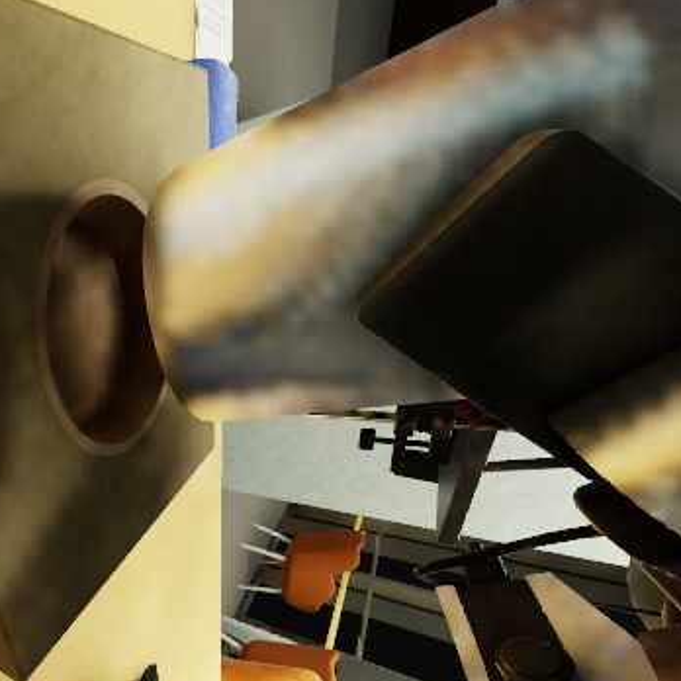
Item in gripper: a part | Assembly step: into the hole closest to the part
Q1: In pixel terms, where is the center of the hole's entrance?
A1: (122, 329)
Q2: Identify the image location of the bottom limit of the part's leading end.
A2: (197, 413)
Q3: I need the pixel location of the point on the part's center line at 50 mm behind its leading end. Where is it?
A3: (488, 225)
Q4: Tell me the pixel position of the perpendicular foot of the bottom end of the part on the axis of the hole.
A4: (169, 327)
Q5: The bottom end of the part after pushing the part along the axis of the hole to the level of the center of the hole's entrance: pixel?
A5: (135, 314)
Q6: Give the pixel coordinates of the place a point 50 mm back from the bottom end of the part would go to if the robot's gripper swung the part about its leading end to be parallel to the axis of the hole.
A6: (487, 286)
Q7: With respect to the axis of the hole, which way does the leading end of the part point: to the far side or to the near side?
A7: near side
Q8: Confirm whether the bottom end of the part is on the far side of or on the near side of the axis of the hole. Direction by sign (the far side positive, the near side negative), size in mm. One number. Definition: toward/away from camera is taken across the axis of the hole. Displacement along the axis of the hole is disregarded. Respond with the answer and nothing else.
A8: 6.1
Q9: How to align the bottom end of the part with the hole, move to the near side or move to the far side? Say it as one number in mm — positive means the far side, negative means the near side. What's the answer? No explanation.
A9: -6.1
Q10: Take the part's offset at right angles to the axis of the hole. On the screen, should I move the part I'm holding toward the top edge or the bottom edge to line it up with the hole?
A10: bottom
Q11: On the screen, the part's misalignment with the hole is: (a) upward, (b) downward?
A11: (a) upward
